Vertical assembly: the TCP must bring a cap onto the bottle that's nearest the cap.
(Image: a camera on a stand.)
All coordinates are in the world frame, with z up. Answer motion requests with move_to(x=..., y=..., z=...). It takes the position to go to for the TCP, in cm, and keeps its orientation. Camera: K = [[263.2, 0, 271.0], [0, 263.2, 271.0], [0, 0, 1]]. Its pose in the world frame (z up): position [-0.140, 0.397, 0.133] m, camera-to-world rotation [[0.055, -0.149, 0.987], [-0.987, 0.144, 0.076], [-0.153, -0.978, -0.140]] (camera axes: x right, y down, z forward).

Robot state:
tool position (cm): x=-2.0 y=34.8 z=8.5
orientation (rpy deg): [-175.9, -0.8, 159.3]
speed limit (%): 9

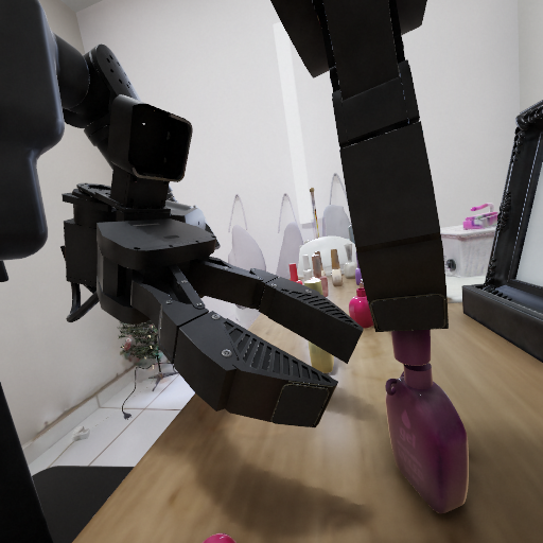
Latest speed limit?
9%

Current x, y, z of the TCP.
x=-2.0 y=34.8 z=8.5

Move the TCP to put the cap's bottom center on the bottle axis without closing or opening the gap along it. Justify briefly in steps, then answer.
Now at x=-2.0 y=34.8 z=8.5
Move by x=-0.1 y=-0.2 z=0.0
x: -2.0 - 0.1 = -2.1
y: 34.8 - 0.2 = 34.6
z: 8.5 + 0.0 = 8.5
Final answer: move_to(x=-2.1, y=34.6, z=8.5)
